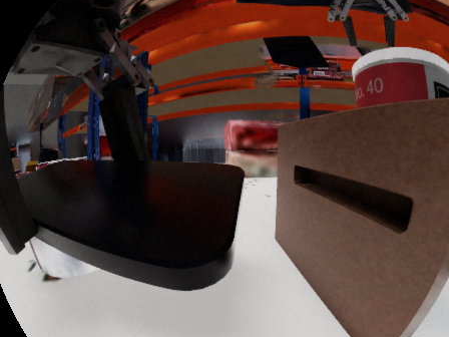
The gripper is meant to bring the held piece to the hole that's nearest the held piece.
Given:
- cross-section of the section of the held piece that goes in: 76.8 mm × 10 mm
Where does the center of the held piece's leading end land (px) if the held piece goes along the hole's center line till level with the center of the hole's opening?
(330, 196)
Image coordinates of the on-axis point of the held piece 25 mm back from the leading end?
(176, 198)
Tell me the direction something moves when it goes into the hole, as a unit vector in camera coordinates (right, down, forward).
[0.97, -0.05, 0.24]
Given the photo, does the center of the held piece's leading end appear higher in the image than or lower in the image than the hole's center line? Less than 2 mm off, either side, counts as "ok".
lower
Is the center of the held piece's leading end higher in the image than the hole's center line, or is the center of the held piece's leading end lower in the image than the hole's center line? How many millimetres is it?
4 mm lower
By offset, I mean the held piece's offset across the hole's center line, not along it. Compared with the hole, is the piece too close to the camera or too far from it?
Too far
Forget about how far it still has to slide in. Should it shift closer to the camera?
Yes
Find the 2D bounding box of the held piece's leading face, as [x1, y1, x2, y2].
[231, 169, 245, 272]
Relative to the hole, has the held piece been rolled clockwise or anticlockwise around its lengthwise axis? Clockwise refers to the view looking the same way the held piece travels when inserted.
clockwise
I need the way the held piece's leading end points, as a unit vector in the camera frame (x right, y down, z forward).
[1.00, 0.07, 0.03]
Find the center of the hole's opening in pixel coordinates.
(332, 187)
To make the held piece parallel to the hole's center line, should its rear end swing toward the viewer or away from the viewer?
toward
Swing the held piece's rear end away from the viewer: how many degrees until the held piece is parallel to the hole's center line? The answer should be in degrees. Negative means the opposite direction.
-12
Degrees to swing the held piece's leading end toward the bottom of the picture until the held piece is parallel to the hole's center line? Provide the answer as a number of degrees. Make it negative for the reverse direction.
-8
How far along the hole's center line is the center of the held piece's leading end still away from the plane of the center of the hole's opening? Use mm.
39 mm
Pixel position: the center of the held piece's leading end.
(241, 203)
